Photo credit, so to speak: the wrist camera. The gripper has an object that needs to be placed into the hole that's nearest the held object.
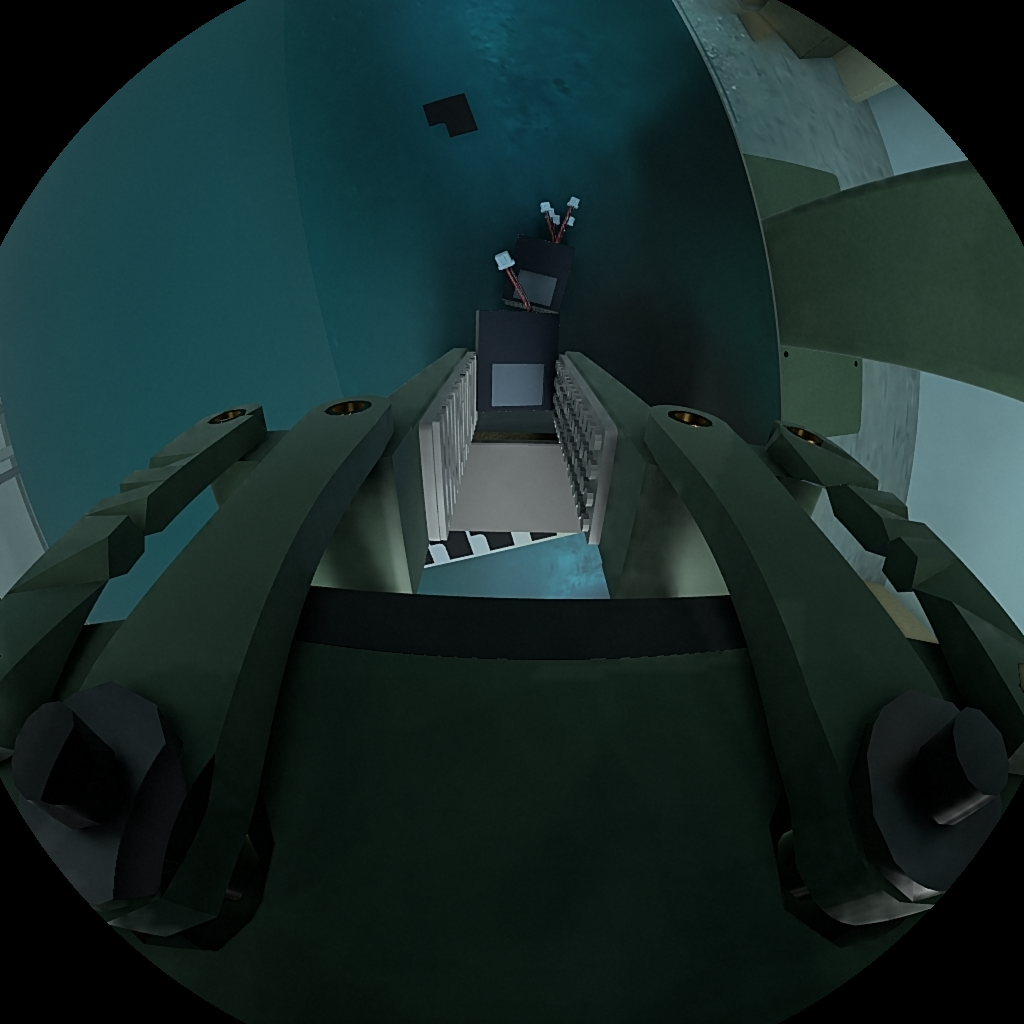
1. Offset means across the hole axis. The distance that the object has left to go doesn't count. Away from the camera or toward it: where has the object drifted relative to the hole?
Toward it
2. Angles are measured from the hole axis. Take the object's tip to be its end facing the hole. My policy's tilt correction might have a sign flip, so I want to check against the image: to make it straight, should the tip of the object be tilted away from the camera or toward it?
The tip should be tilted toward the camera.
